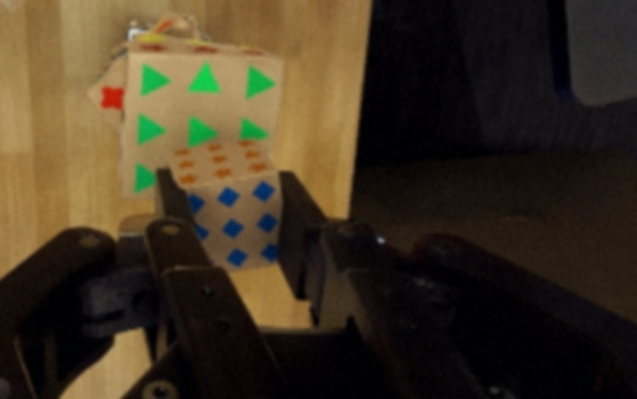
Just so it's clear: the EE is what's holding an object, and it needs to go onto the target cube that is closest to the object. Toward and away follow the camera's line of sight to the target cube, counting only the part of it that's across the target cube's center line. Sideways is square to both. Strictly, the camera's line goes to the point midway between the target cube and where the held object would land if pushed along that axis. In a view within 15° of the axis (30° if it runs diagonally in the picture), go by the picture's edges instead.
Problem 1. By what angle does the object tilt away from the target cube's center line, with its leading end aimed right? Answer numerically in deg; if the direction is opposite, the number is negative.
0

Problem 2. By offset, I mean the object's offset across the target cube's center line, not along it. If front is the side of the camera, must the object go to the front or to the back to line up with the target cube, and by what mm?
To the front, 14.2 mm.

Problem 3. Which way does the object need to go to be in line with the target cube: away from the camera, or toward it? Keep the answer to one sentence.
It needs to go toward the camera.

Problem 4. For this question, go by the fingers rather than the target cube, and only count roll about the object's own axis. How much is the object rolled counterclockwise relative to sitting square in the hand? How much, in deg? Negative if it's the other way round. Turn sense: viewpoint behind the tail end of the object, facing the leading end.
+11

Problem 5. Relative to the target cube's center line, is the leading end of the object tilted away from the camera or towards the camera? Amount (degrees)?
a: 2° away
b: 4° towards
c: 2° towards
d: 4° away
b

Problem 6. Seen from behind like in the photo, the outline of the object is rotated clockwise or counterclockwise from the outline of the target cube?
counterclockwise

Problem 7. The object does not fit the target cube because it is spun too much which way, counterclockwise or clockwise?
counterclockwise
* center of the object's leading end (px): x=216, y=183
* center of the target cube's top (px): x=199, y=131
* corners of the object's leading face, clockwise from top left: x=166, y=149, x=256, y=135, x=264, y=216, x=178, y=228
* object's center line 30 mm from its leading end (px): x=232, y=227

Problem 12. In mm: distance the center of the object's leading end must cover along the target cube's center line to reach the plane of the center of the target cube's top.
Can't tell exactly at this size: roughly 5 to 26 mm. A closer look would settle it.
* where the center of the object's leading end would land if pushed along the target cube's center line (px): x=210, y=167
